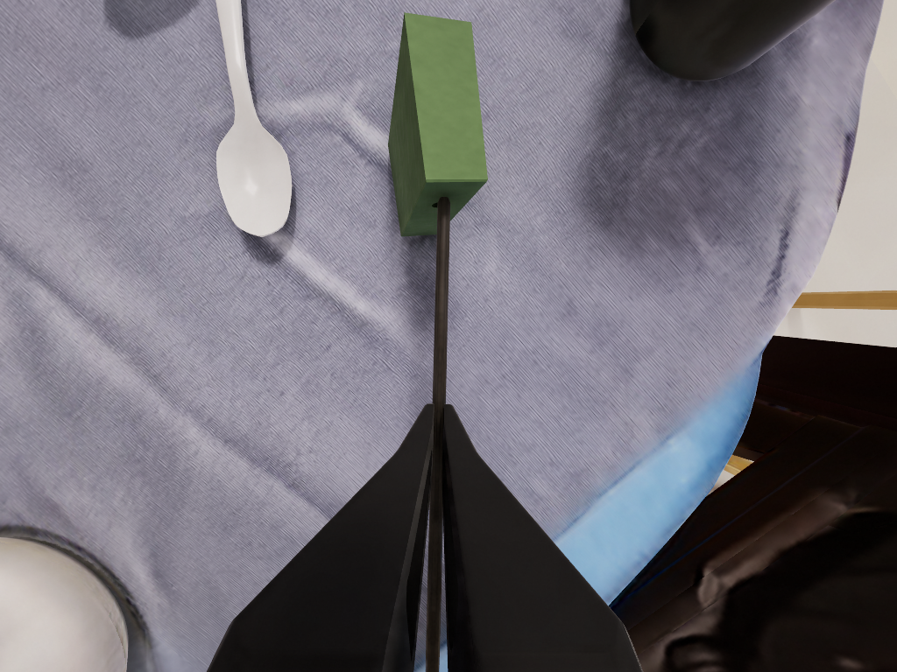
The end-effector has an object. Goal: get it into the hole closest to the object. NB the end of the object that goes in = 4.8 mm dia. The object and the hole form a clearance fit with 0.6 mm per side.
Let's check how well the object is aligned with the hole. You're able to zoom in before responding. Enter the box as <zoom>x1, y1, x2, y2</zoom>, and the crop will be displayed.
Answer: <zoom>370, 140, 510, 280</zoom>
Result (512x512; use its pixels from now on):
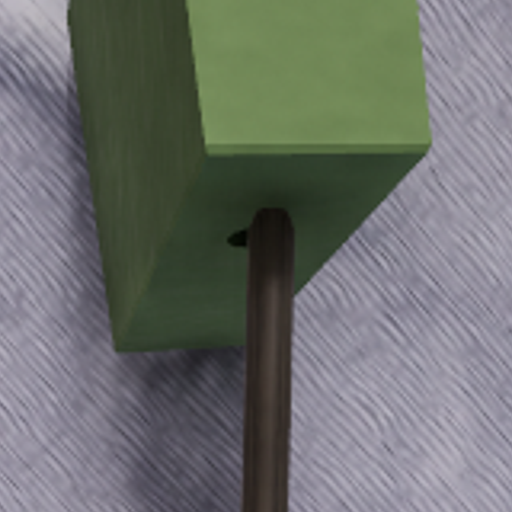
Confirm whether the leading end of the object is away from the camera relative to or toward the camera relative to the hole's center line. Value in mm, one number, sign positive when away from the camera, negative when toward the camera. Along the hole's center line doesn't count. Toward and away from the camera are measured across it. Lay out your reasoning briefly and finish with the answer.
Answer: Leading end at (272, 213), hole at (256, 237)
Gap along the axis ≈ 0.6 mm
Pushed straight in, it lands at (271, 206)
Its miss has a component of 28.6 px toward the camera
Scale that way ≈ 3.59 px/mm
Offset = 28.6 / 3.59 = 8.0 mm
So: -8.0
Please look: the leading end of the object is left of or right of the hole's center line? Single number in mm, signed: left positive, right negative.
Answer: -1.9
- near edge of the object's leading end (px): (271, 205)
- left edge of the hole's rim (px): (226, 241)
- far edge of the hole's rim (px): (257, 247)
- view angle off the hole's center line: 72°
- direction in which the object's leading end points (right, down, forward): [0.03, -0.99, -0.14]
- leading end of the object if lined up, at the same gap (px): (256, 244)
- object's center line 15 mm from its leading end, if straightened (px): (292, 377)
